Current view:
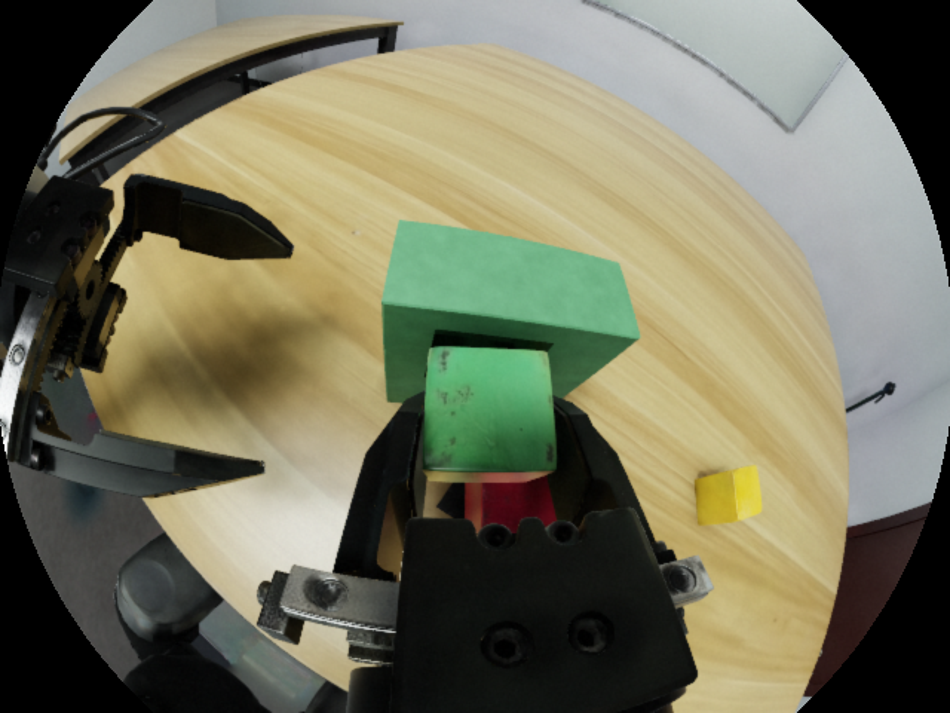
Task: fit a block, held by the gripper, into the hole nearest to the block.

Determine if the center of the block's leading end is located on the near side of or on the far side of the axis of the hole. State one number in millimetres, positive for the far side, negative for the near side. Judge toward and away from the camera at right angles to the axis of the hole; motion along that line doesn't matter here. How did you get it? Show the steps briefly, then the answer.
Leading end at (483, 371), hole at (483, 362)
Gap along the axis ≈ 7.7 mm
Pushed straight in, it lands at (483, 353)
Its miss has a component of 9.2 px to the near side
Scale that way ≈ 1.12 px/mm
Offset = 9.2 / 1.12 = 8.2 mm
Final answer: -8.2

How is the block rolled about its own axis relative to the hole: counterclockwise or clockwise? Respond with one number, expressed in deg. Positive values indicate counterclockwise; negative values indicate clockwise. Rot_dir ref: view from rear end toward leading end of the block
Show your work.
Across its leading end, its midline runs from (430, 369) to (534, 373)
Matched to the hole, that would run from (430, 366) to (532, 376)
So it's rolled about 8° counterclockwise
Final answer: 8

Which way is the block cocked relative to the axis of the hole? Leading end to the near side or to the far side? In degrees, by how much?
0°

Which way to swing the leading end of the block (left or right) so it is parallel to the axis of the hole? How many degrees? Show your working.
Leading end at (483, 371)
30 mm back along its center line: (483, 451)
If it were straight, that would be at (483, 451)
The difference has a component of 0.2 px right
At about 2.92 px/mm, that's 0.2 / 2.92 = 0.1 mm
Its rear end leans asin(0.1 / 30) = 0° that way
Final answer: 0°

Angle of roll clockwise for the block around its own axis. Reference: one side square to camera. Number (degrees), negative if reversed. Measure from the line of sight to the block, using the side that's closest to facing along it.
7
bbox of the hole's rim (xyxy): [424, 328, 555, 386]
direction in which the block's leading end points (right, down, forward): [0.00, -0.90, 0.44]
